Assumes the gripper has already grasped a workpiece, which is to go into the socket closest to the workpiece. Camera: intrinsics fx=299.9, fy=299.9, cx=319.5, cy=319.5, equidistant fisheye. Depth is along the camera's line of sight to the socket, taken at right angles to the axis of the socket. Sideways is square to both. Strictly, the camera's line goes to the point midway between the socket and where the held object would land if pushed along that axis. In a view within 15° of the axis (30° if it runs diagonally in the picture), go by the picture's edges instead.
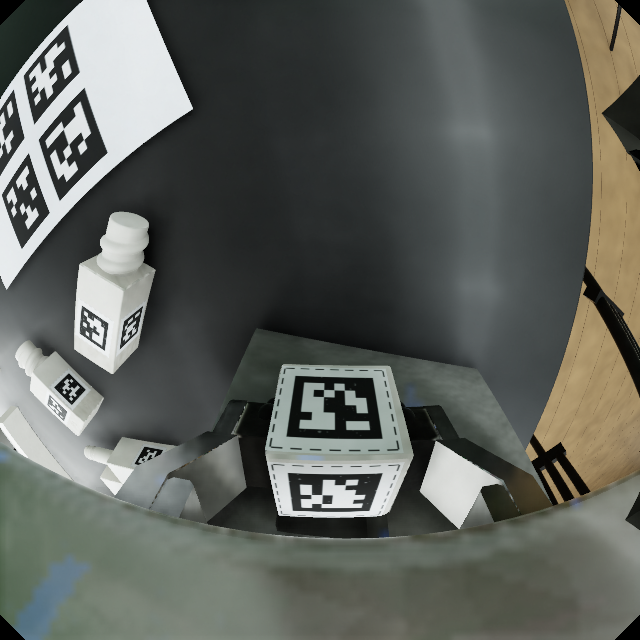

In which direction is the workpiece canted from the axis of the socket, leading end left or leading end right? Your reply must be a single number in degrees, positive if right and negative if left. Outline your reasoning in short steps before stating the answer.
Leading end at [332, 472]
20 mm back along its center line: [336, 431]
If it were straight, that would be at [350, 429]
The difference has a component of 12.3 px left
At about 4.01 px/mm, that's 12.3 / 4.01 = 3.1 mm
Its tail end leans asin(3.1 / 20) = 9° that way, so its leading end points right
Answer: 9

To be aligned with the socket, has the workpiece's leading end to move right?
Yes

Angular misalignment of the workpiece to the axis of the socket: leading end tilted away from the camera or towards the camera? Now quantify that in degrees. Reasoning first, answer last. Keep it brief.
Leading end at [332, 472]
20 mm back along its center line: [336, 431]
If it were straight, that would be at [350, 429]
The difference has a component of 5.9 px towards the camera
At about 2.85 px/mm, that's 5.9 / 2.85 = 2.1 mm
Its tail end leans asin(2.1 / 20) = 6° that way, so its leading end points away from the camera
Answer: 6 degrees away

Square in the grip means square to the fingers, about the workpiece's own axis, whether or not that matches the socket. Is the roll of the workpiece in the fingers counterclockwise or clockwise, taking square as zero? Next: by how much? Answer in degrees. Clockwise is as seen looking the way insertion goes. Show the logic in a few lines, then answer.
Across its leading end, its midline runs from [281, 471] to [382, 471]
Square in the fingers, that would run from [281, 470] to [382, 472]
So it's rolled about 1° counterclockwise
Answer: 1 degree counterclockwise

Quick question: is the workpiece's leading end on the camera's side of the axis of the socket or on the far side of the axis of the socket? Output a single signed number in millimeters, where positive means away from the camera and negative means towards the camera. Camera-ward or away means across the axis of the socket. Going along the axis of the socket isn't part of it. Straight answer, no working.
2.9

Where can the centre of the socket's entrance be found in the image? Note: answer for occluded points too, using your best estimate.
[334, 490]

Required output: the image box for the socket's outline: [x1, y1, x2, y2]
[274, 442, 389, 540]

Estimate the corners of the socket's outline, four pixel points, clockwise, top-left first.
[287, 442], [379, 455], [389, 540], [274, 530]

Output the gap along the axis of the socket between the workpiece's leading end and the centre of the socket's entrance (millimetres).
3.9

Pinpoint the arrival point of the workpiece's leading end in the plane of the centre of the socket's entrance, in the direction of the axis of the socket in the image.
[329, 479]
